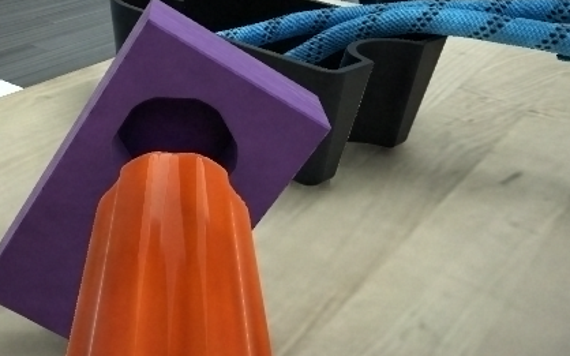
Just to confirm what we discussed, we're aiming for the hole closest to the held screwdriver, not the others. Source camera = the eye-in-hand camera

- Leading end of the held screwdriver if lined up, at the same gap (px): (169, 243)
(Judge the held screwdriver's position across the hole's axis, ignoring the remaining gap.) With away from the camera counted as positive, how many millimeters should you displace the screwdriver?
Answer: 8.6 mm
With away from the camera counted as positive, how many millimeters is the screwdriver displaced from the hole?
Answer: -8.6 mm
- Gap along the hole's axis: 42.3 mm
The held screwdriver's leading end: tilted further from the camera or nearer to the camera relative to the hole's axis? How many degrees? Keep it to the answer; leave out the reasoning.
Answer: 0°
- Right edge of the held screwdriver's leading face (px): (237, 210)
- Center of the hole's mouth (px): (174, 153)
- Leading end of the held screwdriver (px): (172, 207)
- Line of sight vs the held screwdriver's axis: 30°
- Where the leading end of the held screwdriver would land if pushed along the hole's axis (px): (176, 122)
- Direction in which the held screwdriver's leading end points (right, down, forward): [0.04, -0.36, 0.93]
